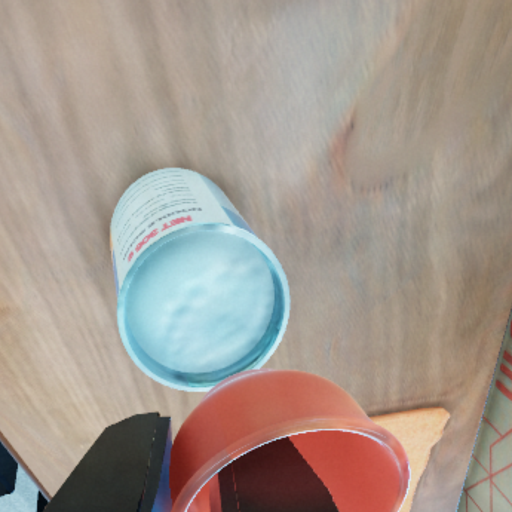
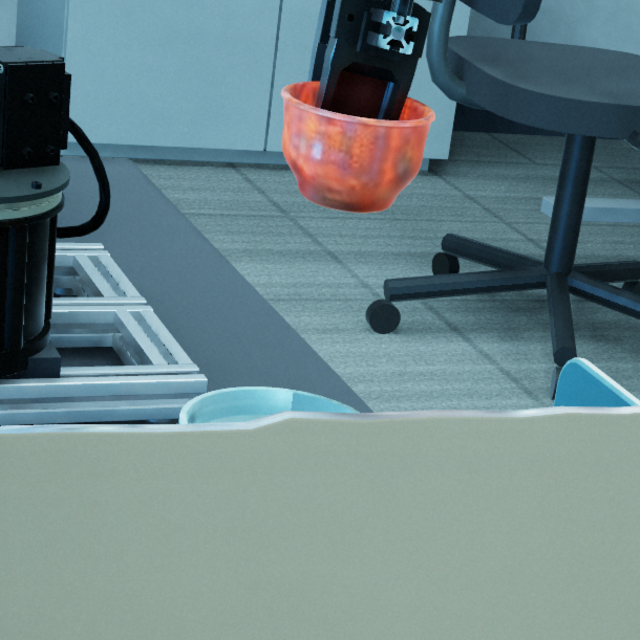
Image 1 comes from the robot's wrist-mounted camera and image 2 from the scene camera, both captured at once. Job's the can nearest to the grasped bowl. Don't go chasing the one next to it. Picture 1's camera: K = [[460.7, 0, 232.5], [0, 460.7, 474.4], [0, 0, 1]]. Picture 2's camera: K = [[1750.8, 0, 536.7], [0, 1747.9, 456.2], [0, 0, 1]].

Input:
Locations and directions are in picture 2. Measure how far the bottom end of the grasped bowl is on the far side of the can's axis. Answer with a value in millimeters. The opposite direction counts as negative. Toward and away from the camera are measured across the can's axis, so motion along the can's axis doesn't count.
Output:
6
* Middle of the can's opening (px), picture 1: (206, 319)
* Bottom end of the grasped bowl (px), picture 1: (250, 418)
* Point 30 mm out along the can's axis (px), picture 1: (224, 362)
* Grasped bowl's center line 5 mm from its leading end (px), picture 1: (256, 431)
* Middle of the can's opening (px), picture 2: (280, 423)
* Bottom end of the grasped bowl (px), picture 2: (345, 201)
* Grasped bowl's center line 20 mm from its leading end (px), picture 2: (353, 138)
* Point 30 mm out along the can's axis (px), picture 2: (290, 337)
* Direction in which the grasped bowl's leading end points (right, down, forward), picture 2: [-0.18, 0.91, 0.38]
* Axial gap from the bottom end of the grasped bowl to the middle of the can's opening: 75 mm
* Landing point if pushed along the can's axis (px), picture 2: (316, 421)
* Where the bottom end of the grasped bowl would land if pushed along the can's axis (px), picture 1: (195, 286)
